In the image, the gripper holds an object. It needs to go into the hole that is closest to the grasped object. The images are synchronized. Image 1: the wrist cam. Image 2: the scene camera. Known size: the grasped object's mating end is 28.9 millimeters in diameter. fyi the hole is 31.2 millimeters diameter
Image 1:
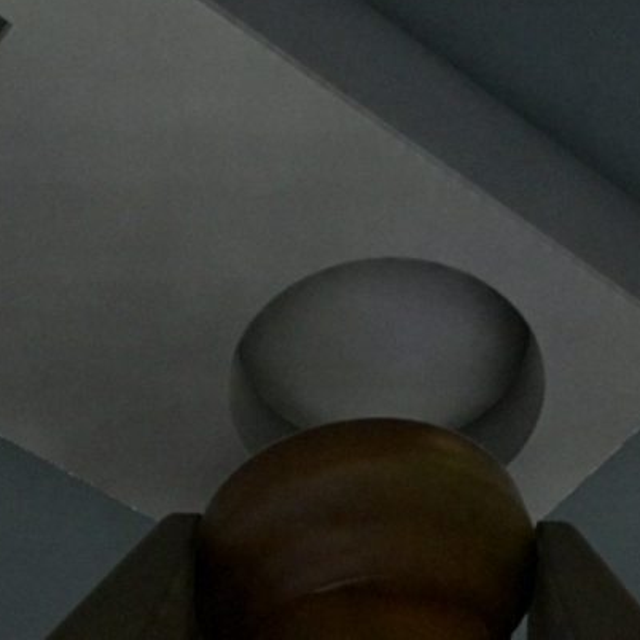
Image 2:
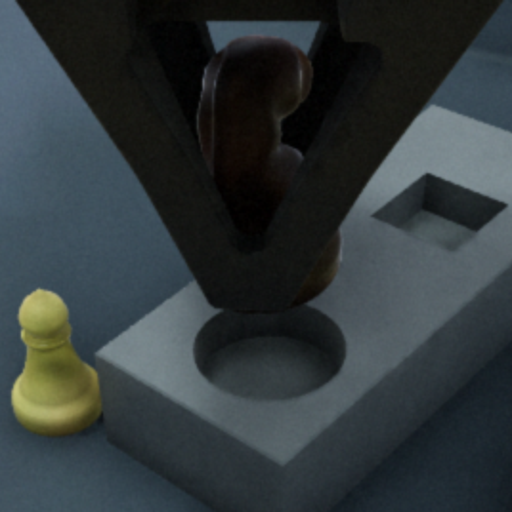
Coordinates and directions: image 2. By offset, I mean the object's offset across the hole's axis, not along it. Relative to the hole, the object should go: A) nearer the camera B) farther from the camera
A
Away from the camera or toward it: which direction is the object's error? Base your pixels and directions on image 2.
Away from the camera.
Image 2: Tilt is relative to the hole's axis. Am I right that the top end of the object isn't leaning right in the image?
Yes
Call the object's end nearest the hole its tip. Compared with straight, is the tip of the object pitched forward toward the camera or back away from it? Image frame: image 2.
The tip is pitched back away from the camera.
